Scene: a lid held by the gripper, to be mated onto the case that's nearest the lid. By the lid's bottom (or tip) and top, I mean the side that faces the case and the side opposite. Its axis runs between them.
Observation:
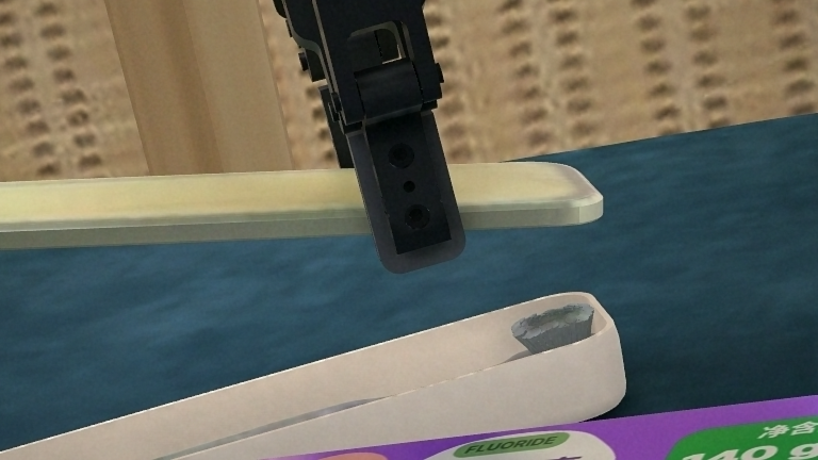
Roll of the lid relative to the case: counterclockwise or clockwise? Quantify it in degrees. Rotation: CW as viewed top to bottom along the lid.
0 degrees
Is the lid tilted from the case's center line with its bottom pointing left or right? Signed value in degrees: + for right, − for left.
-14
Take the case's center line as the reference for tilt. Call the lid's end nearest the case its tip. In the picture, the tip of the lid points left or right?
left
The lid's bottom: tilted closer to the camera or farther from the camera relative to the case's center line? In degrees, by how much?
closer, 1 degree
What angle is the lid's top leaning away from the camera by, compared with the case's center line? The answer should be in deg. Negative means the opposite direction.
+1
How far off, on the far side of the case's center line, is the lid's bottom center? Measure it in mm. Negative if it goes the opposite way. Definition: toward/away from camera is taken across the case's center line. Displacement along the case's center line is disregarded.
-2
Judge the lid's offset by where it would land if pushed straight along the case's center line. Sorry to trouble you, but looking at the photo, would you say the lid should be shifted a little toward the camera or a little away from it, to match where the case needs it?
away
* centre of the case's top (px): (248, 409)
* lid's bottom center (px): (211, 217)
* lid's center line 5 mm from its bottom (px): (210, 198)
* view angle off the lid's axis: 77 degrees
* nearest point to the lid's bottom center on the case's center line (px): (195, 220)
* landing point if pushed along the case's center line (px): (263, 407)
